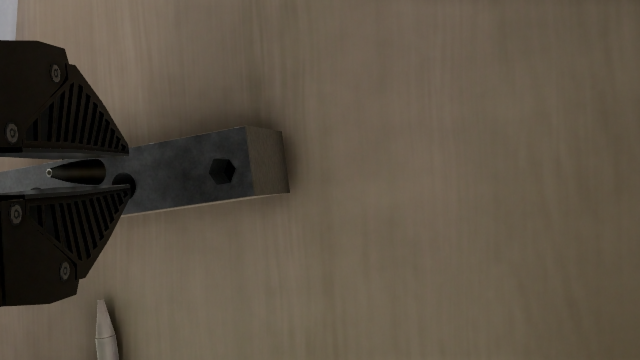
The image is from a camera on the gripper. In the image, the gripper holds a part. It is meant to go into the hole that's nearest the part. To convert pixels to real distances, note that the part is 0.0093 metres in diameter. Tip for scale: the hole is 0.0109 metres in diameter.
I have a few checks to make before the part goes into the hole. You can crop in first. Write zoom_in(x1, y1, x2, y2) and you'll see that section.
zoom_in(50, 100, 190, 240)
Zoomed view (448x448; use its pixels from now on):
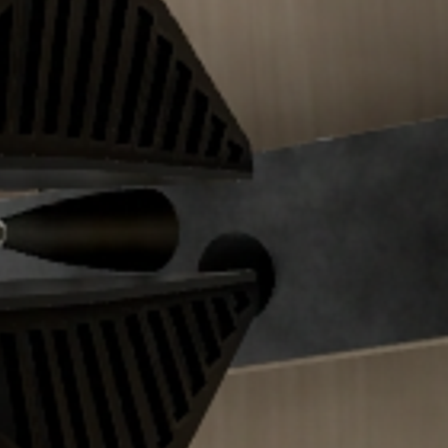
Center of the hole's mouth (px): [235, 277]
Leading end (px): [147, 230]
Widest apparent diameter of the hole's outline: 92 px
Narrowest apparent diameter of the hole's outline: 77 px
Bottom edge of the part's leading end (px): [148, 272]
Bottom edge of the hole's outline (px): [236, 323]
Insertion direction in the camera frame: [0.32, -0.01, 0.95]
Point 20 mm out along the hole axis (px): [116, 282]
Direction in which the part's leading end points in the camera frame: [0.40, -0.03, 0.92]
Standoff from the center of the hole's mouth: 15 mm
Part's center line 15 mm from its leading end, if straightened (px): [47, 230]
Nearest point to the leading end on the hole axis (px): [146, 280]

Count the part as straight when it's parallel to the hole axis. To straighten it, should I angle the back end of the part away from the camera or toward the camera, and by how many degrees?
Toward the camera, 5 degrees

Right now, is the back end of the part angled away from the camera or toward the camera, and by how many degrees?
Away from the camera, 5 degrees

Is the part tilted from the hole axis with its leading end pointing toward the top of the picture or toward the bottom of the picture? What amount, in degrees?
Up, 1°

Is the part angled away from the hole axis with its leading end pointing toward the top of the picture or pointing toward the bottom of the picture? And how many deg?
Up, 1°
